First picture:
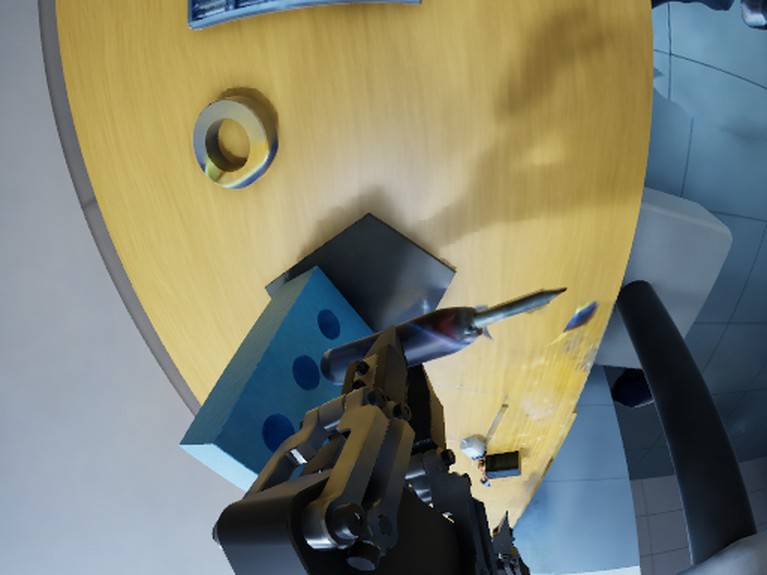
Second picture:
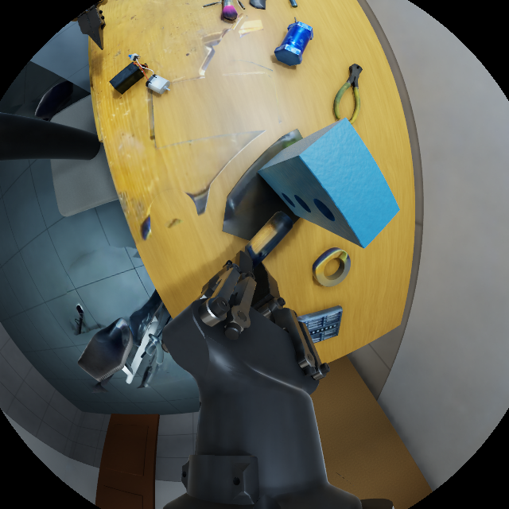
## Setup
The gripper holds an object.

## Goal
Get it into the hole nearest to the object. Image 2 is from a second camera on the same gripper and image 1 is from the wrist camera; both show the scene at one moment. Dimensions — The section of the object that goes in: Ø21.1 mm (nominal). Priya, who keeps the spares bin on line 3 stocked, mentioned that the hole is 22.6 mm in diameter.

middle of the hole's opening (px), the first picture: (306, 372)
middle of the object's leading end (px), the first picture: (330, 368)
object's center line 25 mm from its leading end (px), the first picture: (362, 359)
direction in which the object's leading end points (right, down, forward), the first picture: [-0.76, 0.35, 0.55]
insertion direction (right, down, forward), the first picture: [-0.81, 0.35, 0.47]
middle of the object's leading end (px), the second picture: (287, 216)
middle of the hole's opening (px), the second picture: (302, 203)
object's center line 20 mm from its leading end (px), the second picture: (272, 232)
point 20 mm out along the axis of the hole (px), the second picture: (287, 218)
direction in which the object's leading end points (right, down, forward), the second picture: [0.68, -0.73, -0.07]
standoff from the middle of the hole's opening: 19.5 mm
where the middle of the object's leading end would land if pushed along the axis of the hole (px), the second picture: (302, 203)
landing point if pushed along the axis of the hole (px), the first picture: (307, 375)
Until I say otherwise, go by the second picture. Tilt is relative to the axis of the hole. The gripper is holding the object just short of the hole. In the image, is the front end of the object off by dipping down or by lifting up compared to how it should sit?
up
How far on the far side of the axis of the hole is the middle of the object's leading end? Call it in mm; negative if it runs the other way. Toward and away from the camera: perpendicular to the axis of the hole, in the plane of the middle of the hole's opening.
-1.5
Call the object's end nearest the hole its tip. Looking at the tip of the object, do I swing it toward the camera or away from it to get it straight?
Toward
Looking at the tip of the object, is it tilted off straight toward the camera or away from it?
Away
